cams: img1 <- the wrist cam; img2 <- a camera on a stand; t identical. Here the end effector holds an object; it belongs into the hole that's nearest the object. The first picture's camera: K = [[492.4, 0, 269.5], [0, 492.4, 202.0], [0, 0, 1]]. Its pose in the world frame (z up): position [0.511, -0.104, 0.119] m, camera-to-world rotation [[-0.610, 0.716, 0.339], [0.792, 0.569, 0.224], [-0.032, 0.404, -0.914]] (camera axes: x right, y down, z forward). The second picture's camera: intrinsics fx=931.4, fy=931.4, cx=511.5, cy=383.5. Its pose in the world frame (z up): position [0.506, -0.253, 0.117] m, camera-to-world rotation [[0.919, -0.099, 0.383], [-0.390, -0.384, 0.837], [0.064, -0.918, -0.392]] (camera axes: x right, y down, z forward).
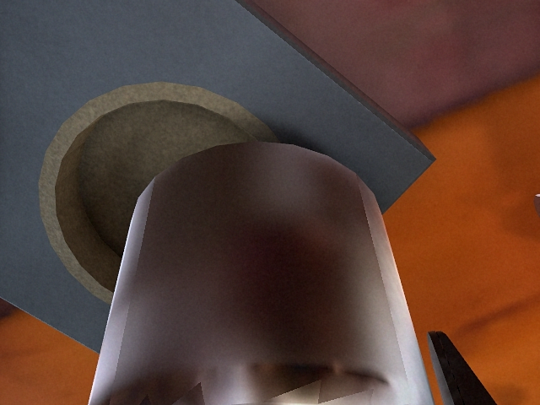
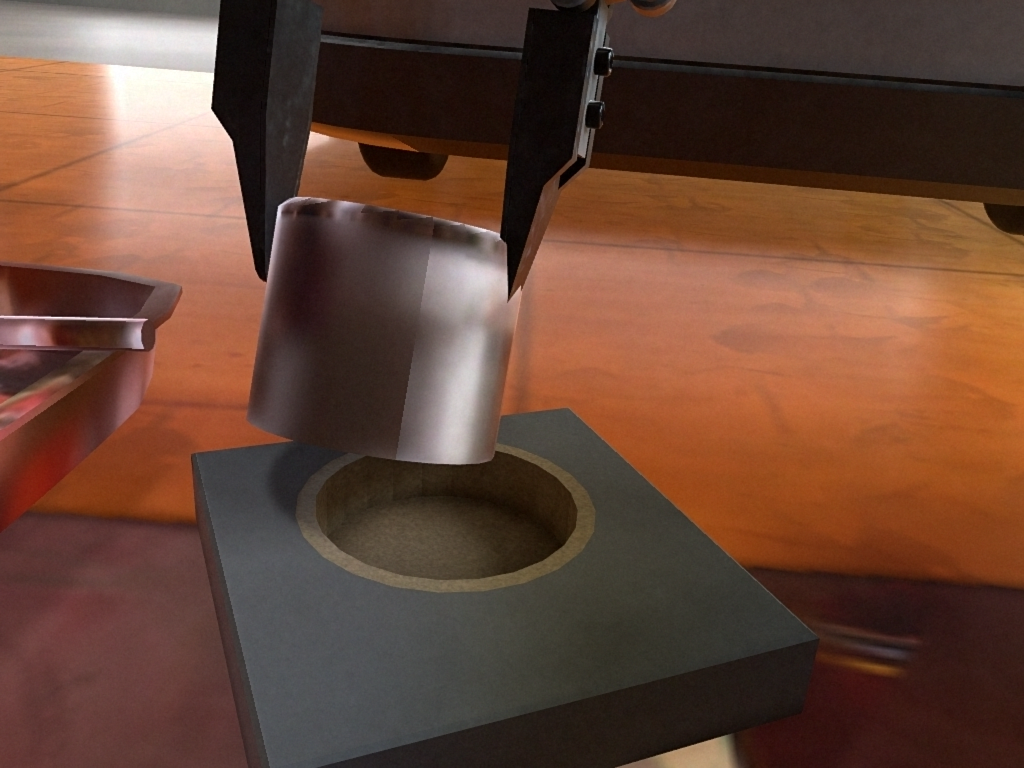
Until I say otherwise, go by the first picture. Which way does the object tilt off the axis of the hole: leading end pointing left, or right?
Left
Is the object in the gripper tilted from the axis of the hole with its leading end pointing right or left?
Left
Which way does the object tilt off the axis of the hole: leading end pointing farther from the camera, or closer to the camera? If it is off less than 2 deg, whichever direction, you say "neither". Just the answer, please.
Closer
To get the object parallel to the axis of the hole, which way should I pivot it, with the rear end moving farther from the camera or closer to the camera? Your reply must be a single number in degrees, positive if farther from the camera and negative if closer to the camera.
-18.0
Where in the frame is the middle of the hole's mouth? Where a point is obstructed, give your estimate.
[172, 216]
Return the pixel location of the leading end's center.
[257, 241]
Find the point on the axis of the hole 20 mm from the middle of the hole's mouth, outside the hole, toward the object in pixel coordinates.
[150, 261]
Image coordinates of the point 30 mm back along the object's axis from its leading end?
[259, 373]
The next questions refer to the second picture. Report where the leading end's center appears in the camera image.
[372, 435]
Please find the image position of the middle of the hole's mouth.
[447, 503]
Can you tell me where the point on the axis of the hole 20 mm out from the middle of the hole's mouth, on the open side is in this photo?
[451, 416]
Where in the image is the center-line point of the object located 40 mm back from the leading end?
[403, 250]
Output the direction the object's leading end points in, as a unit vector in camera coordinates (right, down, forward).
[-0.18, 0.98, 0.07]
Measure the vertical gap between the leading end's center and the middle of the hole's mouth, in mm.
9.3 mm
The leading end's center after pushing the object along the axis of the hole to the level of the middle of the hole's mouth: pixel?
[372, 473]
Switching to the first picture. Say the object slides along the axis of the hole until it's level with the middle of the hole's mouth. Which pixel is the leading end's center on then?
[260, 222]
